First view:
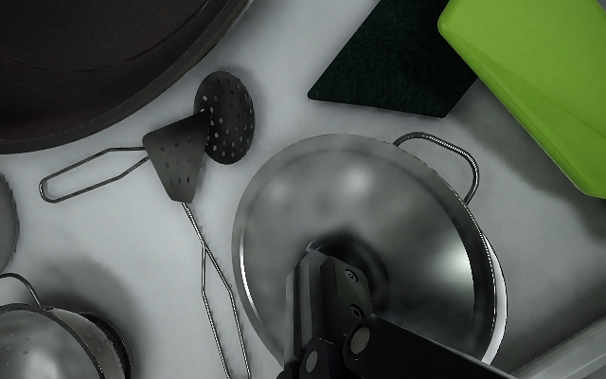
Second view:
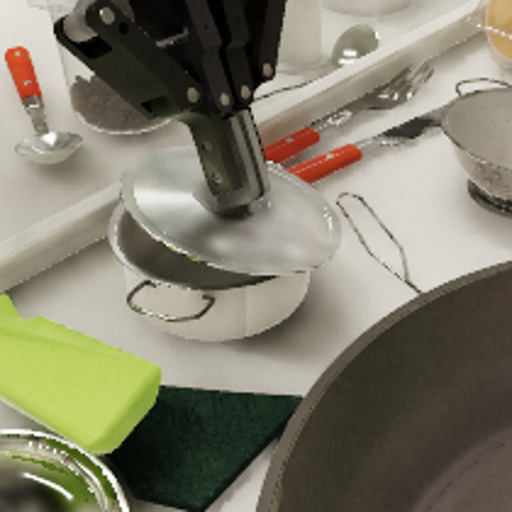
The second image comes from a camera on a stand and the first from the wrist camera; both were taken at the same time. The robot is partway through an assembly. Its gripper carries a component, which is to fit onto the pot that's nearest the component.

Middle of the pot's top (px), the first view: [370, 300]
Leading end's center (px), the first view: [343, 275]
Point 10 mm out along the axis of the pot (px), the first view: [367, 310]
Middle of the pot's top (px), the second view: [215, 221]
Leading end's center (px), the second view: [231, 207]
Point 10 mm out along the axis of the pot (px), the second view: [213, 203]
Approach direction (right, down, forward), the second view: [0.04, 0.82, 0.58]
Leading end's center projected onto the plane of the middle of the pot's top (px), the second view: [233, 240]
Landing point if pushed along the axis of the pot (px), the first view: [350, 260]
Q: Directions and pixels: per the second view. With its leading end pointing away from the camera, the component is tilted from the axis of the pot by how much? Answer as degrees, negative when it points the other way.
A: -3
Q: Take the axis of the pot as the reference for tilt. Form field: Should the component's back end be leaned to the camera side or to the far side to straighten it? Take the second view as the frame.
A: The back end should be leaned 3° to the camera side.
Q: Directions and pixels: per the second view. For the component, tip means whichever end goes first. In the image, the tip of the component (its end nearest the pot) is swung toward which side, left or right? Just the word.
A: left
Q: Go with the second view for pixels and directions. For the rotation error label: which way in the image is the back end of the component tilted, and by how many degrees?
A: Right, 17°
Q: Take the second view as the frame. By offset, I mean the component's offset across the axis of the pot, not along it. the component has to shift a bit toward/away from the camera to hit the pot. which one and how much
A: away, 15.5 mm
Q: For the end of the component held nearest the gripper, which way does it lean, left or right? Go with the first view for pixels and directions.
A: left
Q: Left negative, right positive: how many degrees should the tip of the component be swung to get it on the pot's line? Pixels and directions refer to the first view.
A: -15°
